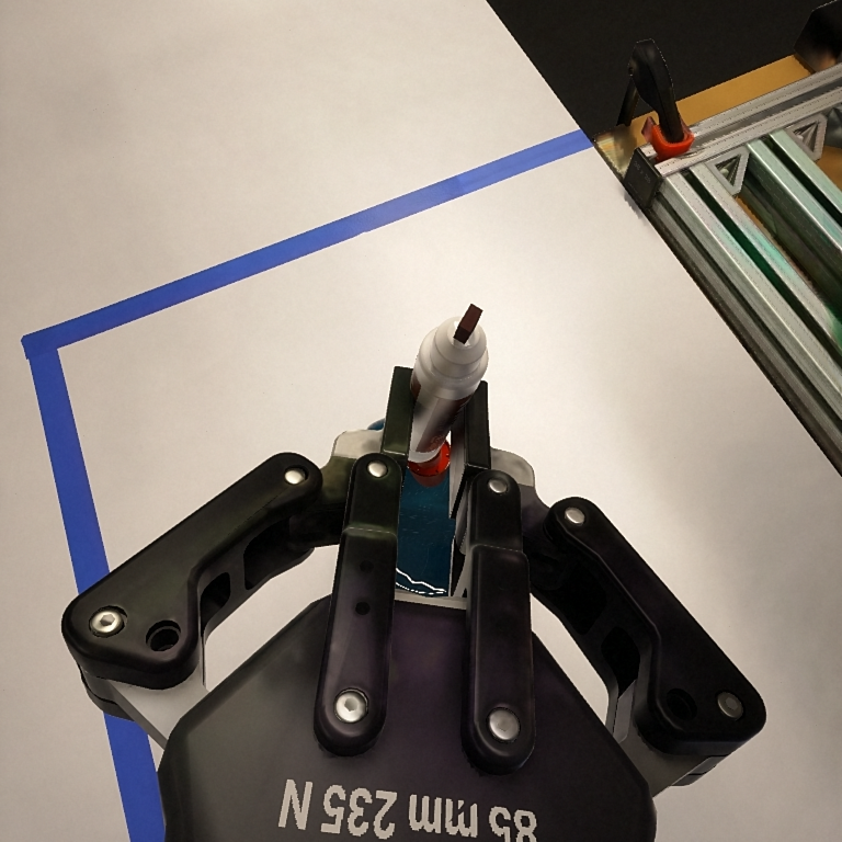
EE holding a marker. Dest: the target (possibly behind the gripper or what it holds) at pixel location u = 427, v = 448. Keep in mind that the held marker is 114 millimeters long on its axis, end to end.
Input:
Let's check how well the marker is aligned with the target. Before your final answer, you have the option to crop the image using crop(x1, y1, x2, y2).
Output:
crop(370, 350, 480, 460)
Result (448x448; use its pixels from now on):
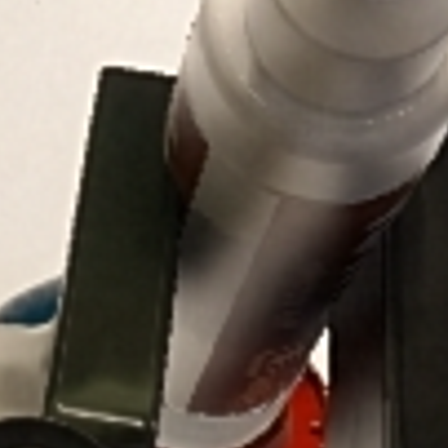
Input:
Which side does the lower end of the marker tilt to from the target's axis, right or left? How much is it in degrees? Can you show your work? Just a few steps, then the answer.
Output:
Lower end at [196, 362]
50 mm back along its center line: [261, 212]
If it were straight, that would be at [160, 130]
The difference has a component of 88.5 px right
At about 13.21 px/mm, that's 88.5 / 13.21 = 6.7 mm
Its rear end leans asin(6.7 / 50) = 8° that way, so its lower end points left
Answer: left, 8°
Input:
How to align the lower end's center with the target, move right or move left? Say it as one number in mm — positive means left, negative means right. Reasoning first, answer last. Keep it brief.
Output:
Lower end at [196, 362], target at [233, 400]
Gap along the axis ≈ 2.1 mm
Pushed straight on, it lands at [198, 370]
Its miss has a component of 30.3 px left
Scale that way ≈ 10.56 px/mm
Offset = 30.3 / 10.56 = 2.9 mm
Answer: -2.9
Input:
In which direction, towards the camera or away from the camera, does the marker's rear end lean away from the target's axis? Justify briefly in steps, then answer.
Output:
Lower end at [196, 362]
50 mm back along its center line: [261, 212]
If it were straight, that would be at [160, 130]
The difference has a component of 89.2 px towards the camera
At about 11.98 px/mm, that's 89.2 / 11.98 = 7.4 mm
Its rear end leans asin(7.4 / 50) = 9° that way, so its lower end points away from the camera
Answer: towards
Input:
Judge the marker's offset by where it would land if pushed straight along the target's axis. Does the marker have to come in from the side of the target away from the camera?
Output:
Yes
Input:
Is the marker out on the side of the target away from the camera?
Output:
Yes
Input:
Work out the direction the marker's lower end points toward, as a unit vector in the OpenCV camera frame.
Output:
[-0.10, 0.25, 0.96]
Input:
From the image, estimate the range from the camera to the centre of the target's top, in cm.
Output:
24.0 cm
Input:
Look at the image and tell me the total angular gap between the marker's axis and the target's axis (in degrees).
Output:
12°
